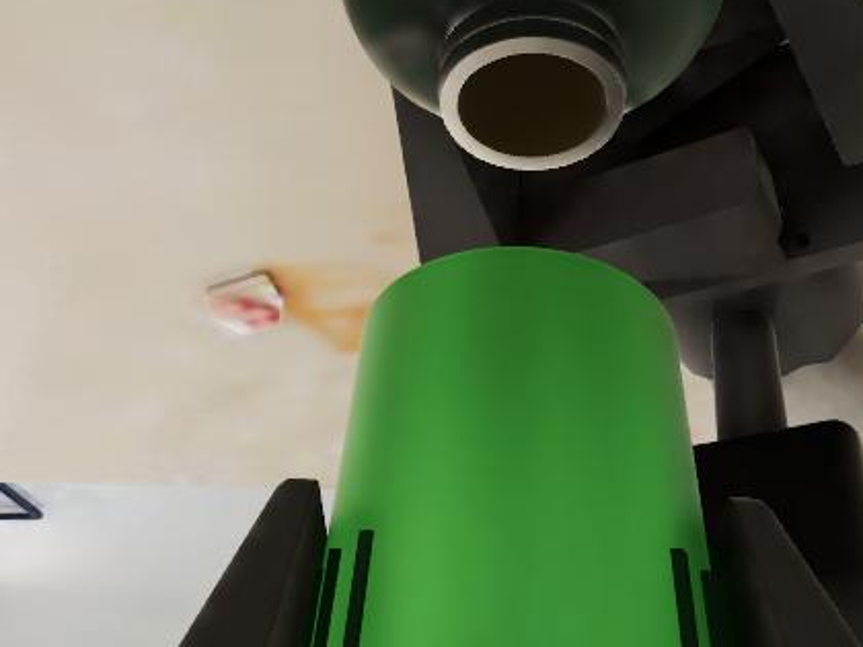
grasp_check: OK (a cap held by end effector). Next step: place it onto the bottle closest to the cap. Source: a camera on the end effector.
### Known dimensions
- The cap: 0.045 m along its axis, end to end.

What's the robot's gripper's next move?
Swing the cap's tail end 6.0° further from the camera, pivoting on its leading end. Shift the cap 2.0 mm to the right and 6.3 mm nearer to the camera. Then push it straight on.
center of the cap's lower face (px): [517, 348]
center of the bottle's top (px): [531, 112]
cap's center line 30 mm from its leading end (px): [514, 615]
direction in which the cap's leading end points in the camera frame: [0.06, -0.67, 0.74]
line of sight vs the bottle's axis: 45.3°
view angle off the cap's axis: 54.1°
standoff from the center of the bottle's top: 32.8 mm
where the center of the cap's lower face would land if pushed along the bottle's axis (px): [517, 143]
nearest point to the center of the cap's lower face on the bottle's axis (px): [534, 319]
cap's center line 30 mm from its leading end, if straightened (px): [517, 627]
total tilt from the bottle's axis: 6.0°
